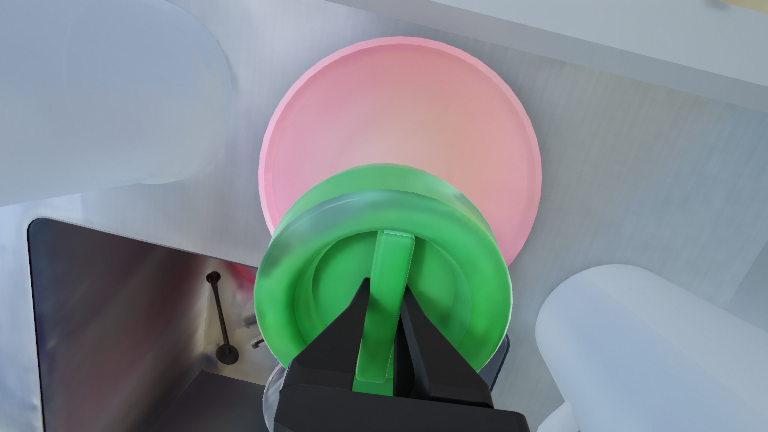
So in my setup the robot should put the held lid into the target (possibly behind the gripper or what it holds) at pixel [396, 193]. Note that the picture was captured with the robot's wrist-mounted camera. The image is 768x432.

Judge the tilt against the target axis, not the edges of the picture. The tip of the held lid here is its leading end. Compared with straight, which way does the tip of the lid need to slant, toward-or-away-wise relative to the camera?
Away from the camera

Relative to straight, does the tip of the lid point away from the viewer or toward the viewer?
toward

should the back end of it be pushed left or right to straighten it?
left

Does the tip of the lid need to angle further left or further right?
Further right

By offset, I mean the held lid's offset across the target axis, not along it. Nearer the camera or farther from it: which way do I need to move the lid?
Nearer the camera.

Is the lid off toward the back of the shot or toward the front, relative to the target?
Toward the back
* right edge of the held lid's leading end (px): (480, 270)
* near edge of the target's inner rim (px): (414, 44)
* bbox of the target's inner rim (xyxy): [264, 44, 534, 310]
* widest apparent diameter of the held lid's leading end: 198 px
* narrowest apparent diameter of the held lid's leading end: 175 px
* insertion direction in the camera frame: [0.06, -0.28, 0.96]
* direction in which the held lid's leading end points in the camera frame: [0.01, -0.35, 0.94]

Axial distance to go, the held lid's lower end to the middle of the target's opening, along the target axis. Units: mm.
Can't tell exactly from nearly end-on: roughly 21 to 44 mm. A side view would help.
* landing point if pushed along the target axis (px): (386, 241)
